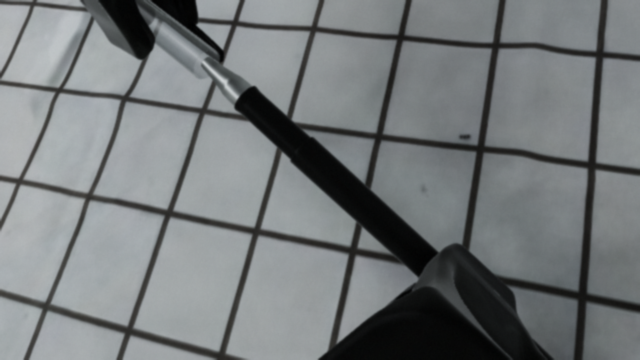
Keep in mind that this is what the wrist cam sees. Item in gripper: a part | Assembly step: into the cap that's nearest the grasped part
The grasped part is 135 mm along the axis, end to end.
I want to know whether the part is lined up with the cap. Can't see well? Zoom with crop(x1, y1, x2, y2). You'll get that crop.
crop(140, 10, 310, 180)
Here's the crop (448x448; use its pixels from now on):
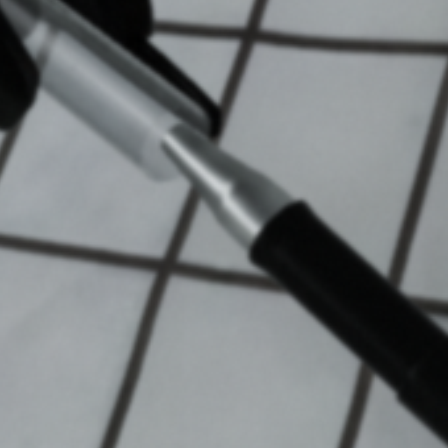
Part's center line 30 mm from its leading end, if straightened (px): (365, 287)
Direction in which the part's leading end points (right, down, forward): [-0.74, -0.67, 0.06]
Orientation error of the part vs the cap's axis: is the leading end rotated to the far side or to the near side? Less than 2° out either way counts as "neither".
Near side
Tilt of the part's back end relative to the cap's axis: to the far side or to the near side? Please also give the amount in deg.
Far side, 18°
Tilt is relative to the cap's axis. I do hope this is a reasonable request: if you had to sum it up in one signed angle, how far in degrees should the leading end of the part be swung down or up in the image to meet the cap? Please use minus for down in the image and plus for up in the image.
-4°
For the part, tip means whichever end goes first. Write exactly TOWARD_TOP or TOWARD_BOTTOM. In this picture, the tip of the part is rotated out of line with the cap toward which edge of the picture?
TOWARD_TOP
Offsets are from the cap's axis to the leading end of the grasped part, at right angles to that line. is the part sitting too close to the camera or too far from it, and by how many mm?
too close to the camera, 6.1 mm
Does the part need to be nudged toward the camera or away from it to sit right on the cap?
Away from it
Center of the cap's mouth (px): (175, 143)
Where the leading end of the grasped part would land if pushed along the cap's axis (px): (147, 116)
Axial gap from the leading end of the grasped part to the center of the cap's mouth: 4.0 mm
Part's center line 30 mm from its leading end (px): (378, 323)
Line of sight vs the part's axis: 67°
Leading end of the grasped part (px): (171, 134)
